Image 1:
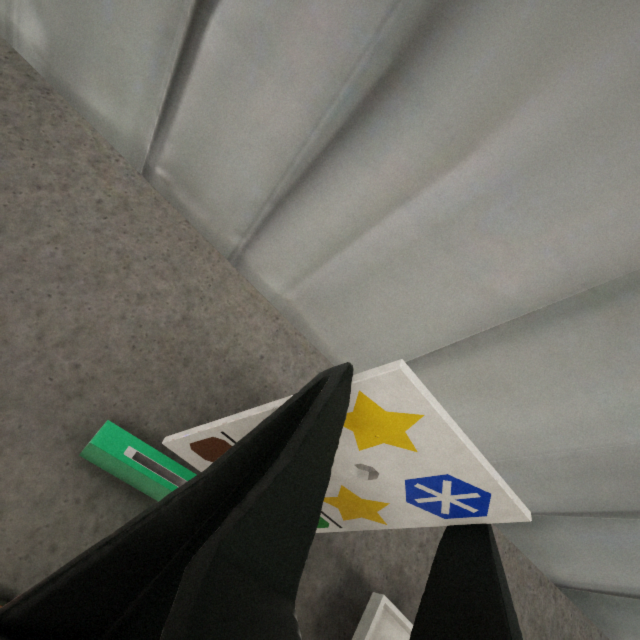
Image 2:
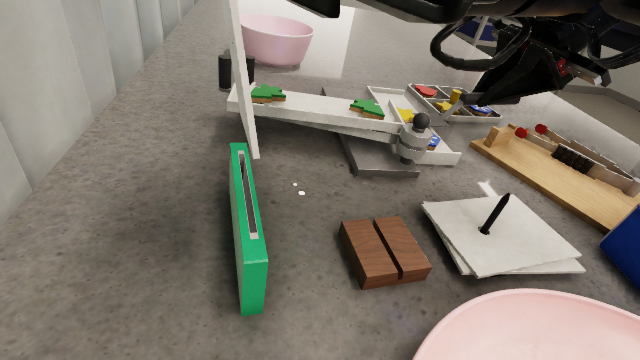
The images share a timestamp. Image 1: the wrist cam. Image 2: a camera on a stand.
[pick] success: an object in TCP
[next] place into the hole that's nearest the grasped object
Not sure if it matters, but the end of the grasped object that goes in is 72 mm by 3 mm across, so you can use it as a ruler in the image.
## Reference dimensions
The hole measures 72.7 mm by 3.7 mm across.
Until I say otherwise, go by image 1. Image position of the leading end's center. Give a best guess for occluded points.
(230, 489)
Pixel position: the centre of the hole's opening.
(200, 494)
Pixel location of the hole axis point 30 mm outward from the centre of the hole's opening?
(223, 491)
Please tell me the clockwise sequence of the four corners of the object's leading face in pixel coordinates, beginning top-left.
(165, 437), (288, 527), (286, 534), (161, 443)
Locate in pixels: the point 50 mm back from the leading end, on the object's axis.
(322, 474)
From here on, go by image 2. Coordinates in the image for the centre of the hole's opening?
(246, 187)
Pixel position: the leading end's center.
(248, 133)
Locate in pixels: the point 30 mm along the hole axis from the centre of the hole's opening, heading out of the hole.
(248, 145)
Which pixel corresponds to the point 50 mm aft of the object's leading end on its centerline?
(232, 29)
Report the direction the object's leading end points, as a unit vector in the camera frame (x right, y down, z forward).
[0.04, 0.88, 0.47]
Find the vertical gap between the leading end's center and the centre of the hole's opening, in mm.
38 mm
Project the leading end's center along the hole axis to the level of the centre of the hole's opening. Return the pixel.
(246, 187)
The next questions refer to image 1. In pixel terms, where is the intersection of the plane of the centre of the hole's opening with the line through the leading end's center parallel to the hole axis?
(200, 494)
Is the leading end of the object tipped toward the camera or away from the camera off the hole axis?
Toward
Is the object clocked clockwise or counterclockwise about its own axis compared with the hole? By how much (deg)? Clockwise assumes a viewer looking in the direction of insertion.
Counterclockwise, 0.3°
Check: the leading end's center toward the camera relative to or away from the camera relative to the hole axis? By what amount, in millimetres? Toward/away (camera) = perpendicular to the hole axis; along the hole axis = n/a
0 mm
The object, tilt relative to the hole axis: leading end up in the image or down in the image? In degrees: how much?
Down, 0.4°
